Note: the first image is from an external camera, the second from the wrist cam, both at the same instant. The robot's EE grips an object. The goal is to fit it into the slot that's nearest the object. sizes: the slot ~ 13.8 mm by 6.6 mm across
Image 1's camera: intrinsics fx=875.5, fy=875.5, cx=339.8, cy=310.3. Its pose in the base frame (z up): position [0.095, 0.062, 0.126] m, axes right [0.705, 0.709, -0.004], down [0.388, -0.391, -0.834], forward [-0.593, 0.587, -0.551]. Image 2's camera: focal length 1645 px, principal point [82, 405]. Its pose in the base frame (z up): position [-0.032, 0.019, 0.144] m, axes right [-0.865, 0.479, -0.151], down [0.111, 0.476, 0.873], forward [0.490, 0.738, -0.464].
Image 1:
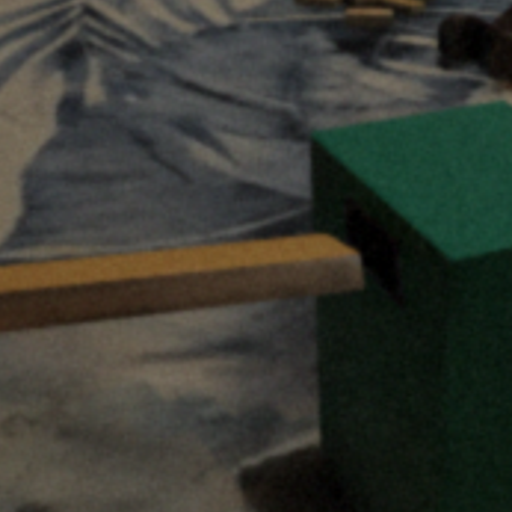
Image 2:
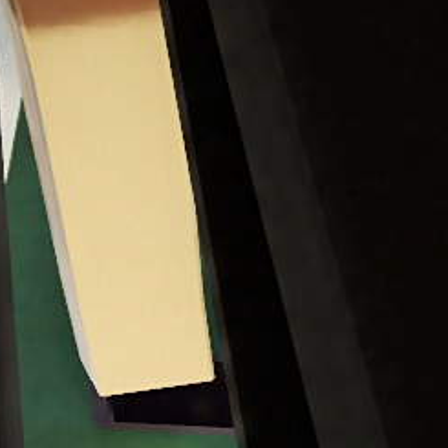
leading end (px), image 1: [345, 259]
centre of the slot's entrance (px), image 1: [373, 249]
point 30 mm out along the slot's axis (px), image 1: [124, 303]
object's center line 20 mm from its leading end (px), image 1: [175, 279]
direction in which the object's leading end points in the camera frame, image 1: [0.92, -0.13, 0.36]
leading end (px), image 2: [147, 369]
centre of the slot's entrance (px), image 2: [172, 391]
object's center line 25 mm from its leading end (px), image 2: [118, 225]
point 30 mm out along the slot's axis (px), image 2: [139, 188]
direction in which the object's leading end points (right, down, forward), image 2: [0.12, 0.39, 0.91]
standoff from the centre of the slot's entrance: 4 mm
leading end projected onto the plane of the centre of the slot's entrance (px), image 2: [151, 395]
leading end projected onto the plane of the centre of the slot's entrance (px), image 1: [379, 251]
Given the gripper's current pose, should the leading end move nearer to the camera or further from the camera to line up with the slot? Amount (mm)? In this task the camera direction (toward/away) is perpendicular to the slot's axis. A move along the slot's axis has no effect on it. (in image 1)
2 mm further
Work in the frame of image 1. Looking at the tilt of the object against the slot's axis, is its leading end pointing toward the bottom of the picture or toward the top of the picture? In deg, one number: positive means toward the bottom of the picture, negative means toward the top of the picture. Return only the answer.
5
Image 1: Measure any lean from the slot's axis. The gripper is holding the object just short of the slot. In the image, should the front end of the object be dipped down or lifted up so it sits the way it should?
up
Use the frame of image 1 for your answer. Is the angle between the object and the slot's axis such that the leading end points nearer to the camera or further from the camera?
further
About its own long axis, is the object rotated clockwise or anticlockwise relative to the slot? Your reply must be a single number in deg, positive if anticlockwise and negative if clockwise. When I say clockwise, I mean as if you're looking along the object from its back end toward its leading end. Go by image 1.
12
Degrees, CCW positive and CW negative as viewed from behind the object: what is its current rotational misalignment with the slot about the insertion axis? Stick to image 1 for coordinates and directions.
12°
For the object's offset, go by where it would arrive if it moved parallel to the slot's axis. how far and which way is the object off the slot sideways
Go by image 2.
2 mm left
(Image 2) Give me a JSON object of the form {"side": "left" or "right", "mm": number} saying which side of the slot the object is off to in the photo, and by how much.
{"side": "left", "mm": 2}
